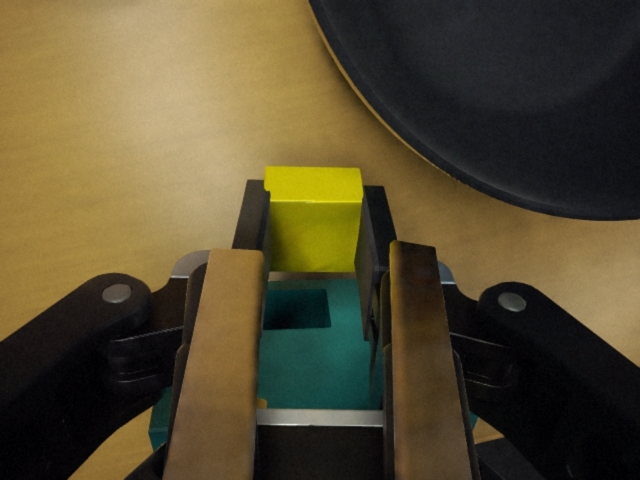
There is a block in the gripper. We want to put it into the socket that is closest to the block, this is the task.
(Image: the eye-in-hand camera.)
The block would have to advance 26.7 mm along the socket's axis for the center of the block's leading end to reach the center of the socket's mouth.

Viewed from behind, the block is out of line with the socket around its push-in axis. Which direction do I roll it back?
Counterclockwise
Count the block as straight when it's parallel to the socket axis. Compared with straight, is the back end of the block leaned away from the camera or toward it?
Toward the camera
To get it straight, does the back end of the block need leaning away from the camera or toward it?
Away from the camera
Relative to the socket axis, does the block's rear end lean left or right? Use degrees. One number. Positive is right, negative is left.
0
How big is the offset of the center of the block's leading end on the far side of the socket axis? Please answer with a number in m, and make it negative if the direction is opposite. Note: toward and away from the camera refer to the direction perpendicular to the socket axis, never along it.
-0.0035
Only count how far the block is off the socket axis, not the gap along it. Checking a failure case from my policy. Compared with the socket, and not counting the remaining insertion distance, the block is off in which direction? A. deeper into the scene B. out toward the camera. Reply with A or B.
B
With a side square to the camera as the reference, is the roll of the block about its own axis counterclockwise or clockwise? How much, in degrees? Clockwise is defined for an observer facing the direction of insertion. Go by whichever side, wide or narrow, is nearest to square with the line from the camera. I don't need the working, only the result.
counterclockwise, 3 deg
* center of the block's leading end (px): (309, 254)
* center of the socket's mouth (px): (285, 308)
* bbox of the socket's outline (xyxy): [241, 288, 331, 331]
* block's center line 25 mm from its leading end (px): (313, 186)
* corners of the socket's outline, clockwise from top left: (242, 291), (326, 288), (331, 327), (241, 331)
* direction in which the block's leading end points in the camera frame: [-0.05, 0.72, 0.69]
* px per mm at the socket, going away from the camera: 2.2
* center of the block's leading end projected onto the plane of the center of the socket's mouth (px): (307, 317)
